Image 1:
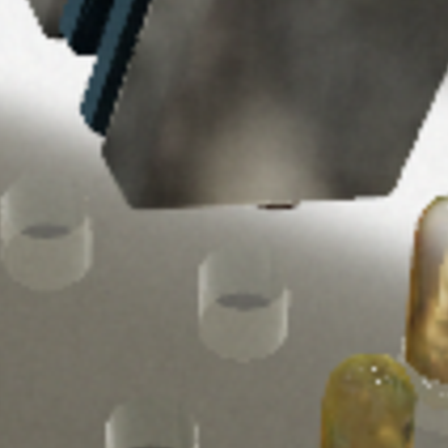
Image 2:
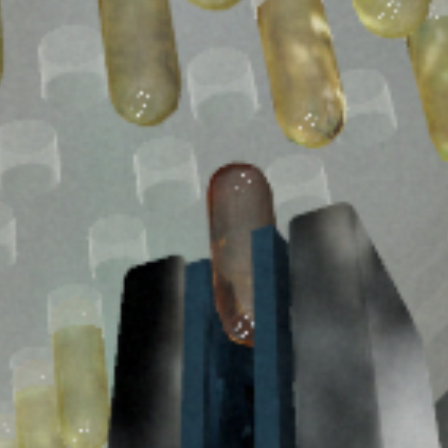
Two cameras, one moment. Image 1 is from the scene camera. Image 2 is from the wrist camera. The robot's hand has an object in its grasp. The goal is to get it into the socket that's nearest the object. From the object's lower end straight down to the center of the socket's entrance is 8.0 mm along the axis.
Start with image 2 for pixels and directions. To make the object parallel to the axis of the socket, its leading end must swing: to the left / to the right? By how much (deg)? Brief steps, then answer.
Leading end at (236, 169)
10 mm back along its center line: (245, 252)
If it were straight, that would be at (251, 260)
The difference has a component of 5.3 px to the left
At about 11.15 px/mm, that's 5.3 / 11.15 = 0.5 mm
Its rear end leans asin(0.5 / 10) = 3° that way, so its leading end points to the right
Final answer: 3 deg left

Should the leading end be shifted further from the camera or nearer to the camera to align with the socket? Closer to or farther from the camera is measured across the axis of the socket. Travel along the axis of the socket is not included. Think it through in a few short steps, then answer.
Image 2: leading end at (236, 169), socket at (225, 111)
Image 1: leading end at (269, 198), socket at (244, 275)
Let g be the gap along the axis, d the offset away from image 2's camera, and s the offset to the right in image 2
s ≈ 0.1 mm
In image 2 it looks 5.6 mm out along the axis: 0.81 g + 0.58 d = 5.6
In image 1 it looks 1.5 mm across the axis (right is positive): -1.0 d + 0.1 s = 1.5
Solving: g = 8.0 mm, d = -1.5 mm
Final answer: Further

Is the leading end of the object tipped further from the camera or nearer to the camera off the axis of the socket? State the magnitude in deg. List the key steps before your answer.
If it were straight, the object would be seen about 57° from end-on
It's seen about 49° from end-on
Its rear end leans 57 - 49 = 8° nearer to the camera, so its leading end points further from the camera
Final answer: 8 deg further
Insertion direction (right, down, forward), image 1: [-0.04, 0.61, 0.79]
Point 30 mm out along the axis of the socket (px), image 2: (272, 388)
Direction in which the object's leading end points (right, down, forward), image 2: [-0.04, -0.71, 0.70]
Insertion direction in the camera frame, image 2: [-0.11, -0.79, 0.60]
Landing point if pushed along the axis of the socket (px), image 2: (225, 102)
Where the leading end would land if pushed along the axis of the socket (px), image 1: (265, 275)
